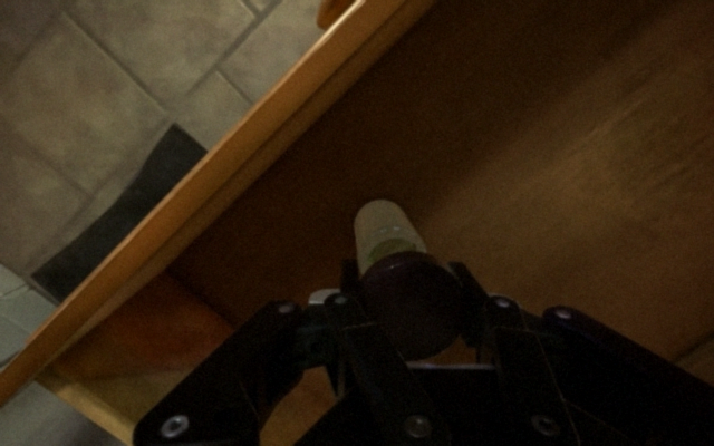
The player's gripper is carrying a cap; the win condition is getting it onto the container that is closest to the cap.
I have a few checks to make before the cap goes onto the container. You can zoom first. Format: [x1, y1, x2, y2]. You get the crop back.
[300, 180, 520, 400]
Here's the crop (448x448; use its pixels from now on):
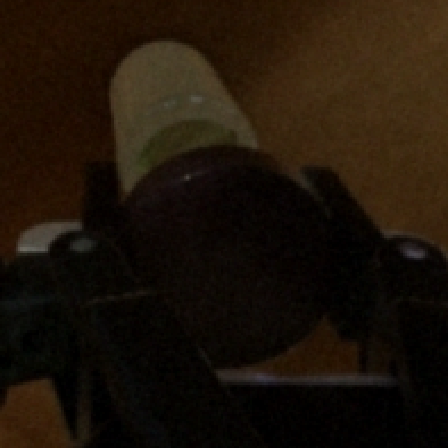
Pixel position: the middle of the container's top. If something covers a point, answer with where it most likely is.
(194, 177)
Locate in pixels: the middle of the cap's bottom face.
(218, 244)
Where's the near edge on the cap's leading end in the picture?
(185, 150)
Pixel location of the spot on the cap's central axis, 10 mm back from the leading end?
(226, 268)
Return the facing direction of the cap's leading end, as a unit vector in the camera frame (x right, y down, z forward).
[-0.03, -0.26, 0.96]
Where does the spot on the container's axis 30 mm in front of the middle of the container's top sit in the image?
(211, 226)
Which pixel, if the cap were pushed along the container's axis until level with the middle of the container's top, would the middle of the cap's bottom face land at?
(187, 155)
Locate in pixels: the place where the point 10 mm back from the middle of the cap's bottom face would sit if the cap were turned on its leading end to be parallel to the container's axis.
(226, 268)
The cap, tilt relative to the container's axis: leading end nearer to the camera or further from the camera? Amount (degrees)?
0 deg
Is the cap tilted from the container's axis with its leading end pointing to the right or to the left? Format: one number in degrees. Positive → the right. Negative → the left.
0
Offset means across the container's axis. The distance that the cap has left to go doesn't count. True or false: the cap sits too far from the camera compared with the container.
False
